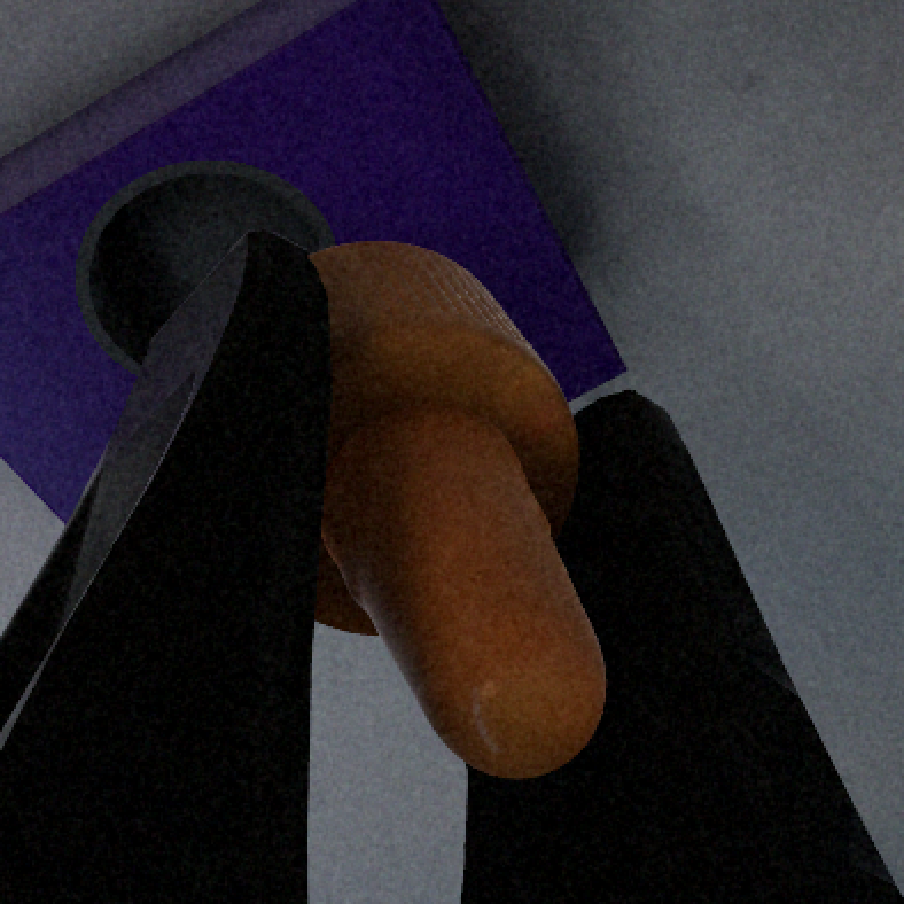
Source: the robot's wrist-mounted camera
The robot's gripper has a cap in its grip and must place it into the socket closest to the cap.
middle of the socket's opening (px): (210, 283)
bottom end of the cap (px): (362, 385)
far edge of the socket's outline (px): (227, 381)
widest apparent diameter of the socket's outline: 238 px
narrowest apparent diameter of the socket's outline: 208 px
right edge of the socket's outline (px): (327, 267)
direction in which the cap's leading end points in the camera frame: [-0.21, -0.31, 0.93]
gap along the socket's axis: 38 mm
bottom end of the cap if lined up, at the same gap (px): (214, 455)
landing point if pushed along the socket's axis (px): (321, 229)

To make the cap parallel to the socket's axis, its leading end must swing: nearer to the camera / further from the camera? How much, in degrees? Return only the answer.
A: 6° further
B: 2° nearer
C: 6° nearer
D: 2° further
C

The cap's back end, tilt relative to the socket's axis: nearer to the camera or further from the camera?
nearer

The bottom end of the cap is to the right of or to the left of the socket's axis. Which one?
right

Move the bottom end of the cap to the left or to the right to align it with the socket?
left

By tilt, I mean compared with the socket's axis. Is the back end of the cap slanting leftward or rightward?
It slants rightward.

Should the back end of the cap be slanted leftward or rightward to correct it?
It should be slanted leftward.

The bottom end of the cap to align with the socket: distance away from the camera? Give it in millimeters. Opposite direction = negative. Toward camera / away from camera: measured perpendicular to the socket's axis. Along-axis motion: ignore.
6
